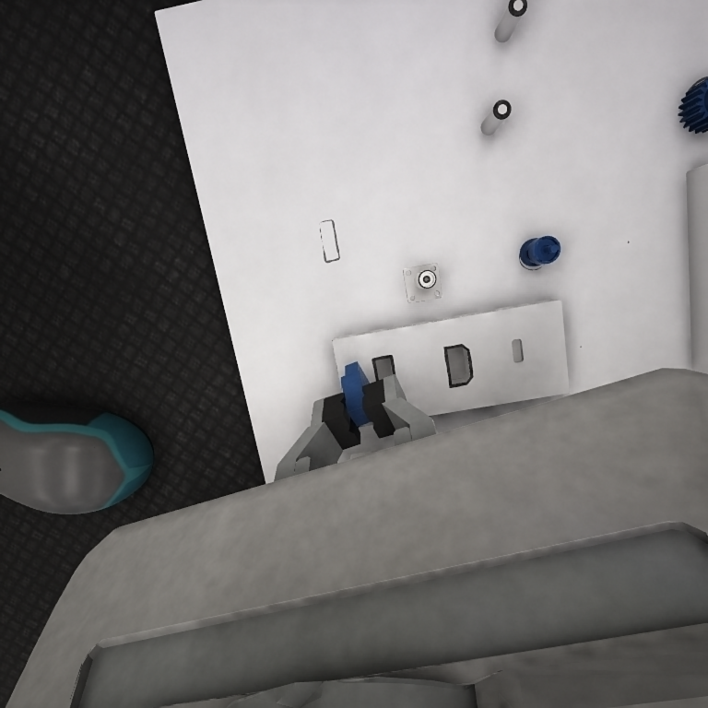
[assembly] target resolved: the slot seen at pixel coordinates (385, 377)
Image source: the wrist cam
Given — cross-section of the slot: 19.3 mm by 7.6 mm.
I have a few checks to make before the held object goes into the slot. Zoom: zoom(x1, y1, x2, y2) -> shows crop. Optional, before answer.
zoom(280, 310, 410, 440)
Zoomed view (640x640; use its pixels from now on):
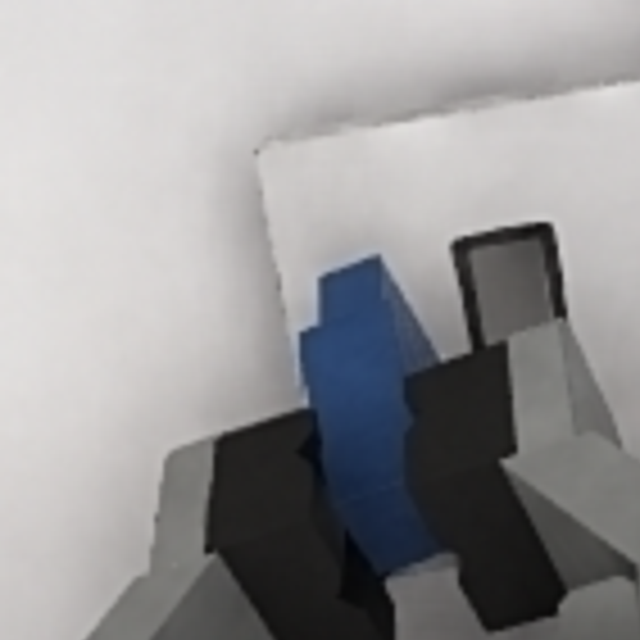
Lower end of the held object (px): [388, 332]
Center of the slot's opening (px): [520, 333]
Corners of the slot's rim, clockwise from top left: [468, 248], [541, 236], [571, 417], [498, 429]
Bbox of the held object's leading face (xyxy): [318, 253, 455, 406]
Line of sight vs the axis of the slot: 14 degrees
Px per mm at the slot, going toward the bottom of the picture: 9.5
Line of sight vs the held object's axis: 40 degrees
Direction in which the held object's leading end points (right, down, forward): [-0.03, -0.60, 0.80]
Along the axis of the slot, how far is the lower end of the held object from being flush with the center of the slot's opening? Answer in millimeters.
Can't tell exactly when looking along the axis: probably 8 to 28 mm. A side view would settle it.
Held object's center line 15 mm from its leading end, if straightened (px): [386, 372]
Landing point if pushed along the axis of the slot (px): [389, 302]
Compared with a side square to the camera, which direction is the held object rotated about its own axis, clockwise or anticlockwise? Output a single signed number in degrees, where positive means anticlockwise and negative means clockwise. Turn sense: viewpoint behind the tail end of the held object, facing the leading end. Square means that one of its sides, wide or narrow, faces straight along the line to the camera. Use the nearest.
22
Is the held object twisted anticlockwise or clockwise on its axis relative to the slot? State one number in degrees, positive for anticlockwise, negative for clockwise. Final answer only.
15
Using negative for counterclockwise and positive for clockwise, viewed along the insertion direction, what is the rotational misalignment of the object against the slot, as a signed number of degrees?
-15°
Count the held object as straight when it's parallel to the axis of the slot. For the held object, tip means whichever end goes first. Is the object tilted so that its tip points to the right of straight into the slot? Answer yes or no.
no
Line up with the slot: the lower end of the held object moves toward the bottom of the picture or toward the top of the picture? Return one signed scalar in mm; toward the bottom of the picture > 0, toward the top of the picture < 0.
3
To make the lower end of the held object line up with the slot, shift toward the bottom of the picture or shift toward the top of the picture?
Down
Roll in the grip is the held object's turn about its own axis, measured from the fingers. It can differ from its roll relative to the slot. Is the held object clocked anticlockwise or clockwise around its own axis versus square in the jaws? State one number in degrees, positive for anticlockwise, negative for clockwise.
1
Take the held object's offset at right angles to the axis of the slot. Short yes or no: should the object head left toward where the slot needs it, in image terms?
No
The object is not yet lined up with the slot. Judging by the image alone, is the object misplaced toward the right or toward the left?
Toward the left
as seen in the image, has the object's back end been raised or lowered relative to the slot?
it's been lowered.
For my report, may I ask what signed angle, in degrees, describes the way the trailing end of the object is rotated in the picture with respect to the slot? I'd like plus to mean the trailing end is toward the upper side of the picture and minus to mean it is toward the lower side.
-27°
